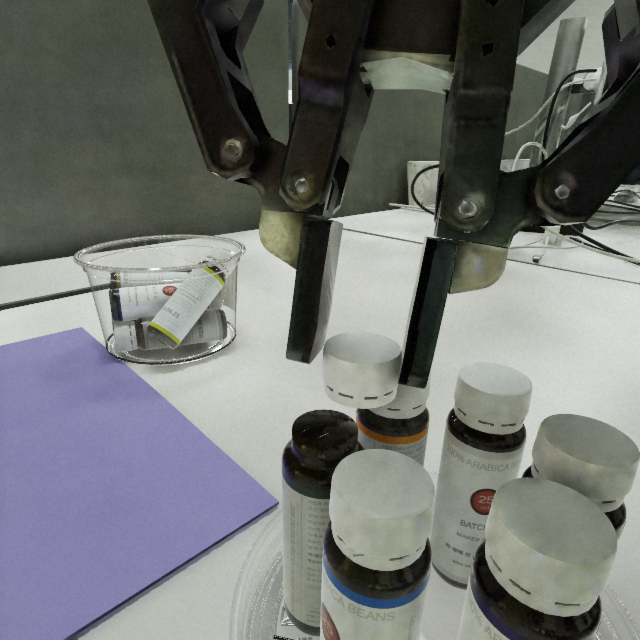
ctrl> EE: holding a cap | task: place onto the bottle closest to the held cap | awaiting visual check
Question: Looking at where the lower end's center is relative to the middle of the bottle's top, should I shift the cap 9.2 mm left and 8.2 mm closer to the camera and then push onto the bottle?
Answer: Yes. It's already straight, so go ahead.

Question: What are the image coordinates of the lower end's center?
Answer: (360, 389)

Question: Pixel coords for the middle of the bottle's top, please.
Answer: (325, 427)

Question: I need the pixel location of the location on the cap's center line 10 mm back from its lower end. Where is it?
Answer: (361, 357)

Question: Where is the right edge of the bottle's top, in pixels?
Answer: (358, 429)

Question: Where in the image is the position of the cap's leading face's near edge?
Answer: (360, 409)

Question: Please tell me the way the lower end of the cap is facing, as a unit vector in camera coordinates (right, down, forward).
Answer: [-0.02, 0.93, 0.36]

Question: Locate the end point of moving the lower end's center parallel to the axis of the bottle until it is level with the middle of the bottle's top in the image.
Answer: (358, 412)

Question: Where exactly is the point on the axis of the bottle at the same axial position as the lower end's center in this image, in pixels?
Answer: (325, 403)
